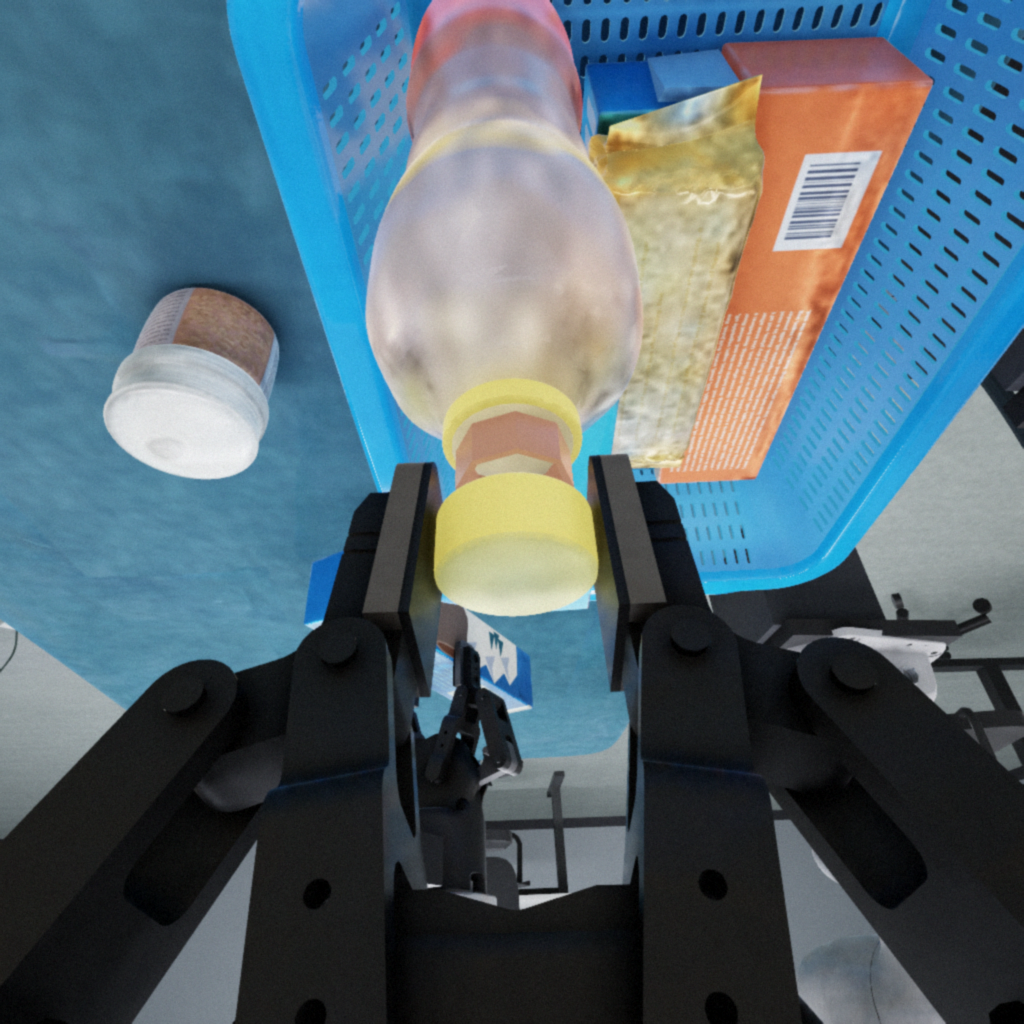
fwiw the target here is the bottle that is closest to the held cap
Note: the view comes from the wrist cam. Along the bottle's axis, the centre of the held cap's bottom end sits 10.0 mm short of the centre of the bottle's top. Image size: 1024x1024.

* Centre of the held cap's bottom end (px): (514, 518)
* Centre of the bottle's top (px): (514, 488)
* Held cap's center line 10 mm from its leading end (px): (516, 563)
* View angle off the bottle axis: 52°
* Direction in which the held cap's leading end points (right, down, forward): [-0.04, -0.81, 0.59]
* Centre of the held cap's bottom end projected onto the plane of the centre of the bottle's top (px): (512, 477)
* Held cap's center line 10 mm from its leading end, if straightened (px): (516, 563)
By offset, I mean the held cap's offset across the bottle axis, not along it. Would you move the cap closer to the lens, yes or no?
No
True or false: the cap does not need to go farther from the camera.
False
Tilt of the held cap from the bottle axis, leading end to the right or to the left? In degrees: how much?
0°
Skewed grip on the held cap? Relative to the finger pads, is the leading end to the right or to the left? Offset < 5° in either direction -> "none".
none
